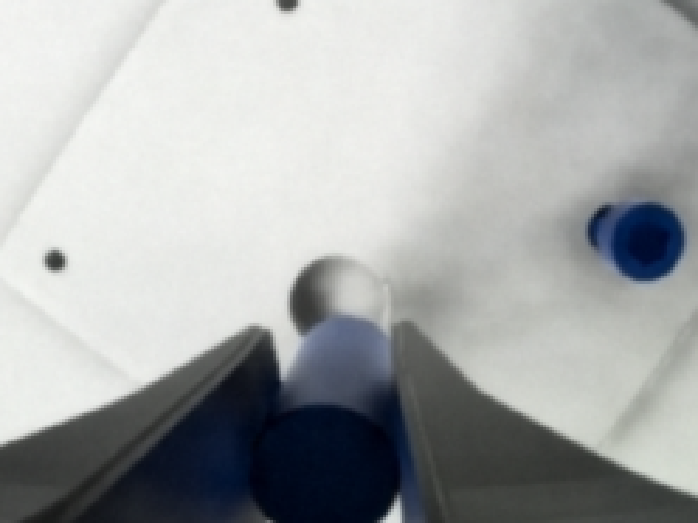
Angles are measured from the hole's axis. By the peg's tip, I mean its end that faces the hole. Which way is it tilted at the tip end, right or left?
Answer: right
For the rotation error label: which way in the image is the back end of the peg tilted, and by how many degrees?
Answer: Left, 3°
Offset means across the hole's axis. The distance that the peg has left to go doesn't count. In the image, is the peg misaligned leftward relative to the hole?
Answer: No
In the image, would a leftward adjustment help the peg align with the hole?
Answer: Yes
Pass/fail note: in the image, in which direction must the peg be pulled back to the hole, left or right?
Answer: Left
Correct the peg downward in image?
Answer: No
